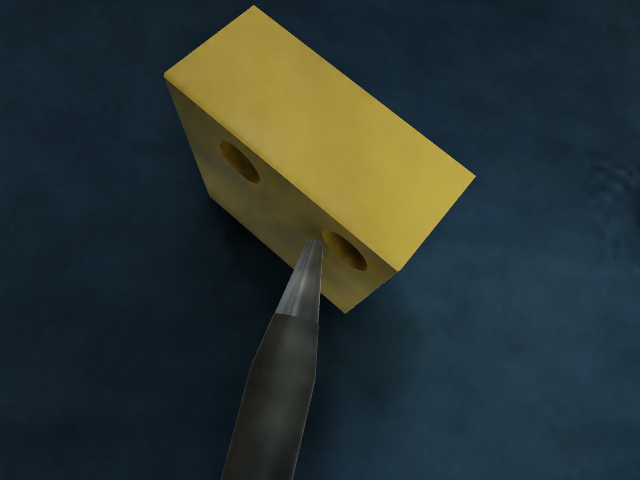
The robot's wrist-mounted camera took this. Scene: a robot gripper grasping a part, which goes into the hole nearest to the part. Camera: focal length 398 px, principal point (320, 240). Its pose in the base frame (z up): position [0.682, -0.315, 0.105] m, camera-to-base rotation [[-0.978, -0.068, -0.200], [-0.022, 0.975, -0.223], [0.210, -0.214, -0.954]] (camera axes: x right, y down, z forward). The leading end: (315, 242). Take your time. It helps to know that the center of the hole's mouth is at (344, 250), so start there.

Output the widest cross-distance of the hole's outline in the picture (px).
58
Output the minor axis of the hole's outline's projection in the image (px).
19
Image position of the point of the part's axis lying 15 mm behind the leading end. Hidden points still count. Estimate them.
(292, 332)
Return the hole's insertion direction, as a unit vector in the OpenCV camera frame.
[0.64, -0.70, 0.30]
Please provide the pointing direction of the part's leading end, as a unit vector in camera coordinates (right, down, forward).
[0.22, -0.92, 0.32]
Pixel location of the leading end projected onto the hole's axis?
(336, 259)
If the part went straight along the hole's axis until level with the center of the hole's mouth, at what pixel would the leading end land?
(323, 233)
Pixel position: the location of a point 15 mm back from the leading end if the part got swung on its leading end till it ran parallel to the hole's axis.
(252, 310)
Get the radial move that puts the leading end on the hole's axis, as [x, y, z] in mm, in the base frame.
[-3.4, 2.9, 1.0]
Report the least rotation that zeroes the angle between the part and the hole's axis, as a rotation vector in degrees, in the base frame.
[-3, 2, -27]
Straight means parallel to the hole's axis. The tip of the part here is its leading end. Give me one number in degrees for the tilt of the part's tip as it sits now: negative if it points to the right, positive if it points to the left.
+27°
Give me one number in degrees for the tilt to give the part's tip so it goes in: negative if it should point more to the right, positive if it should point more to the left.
-27°
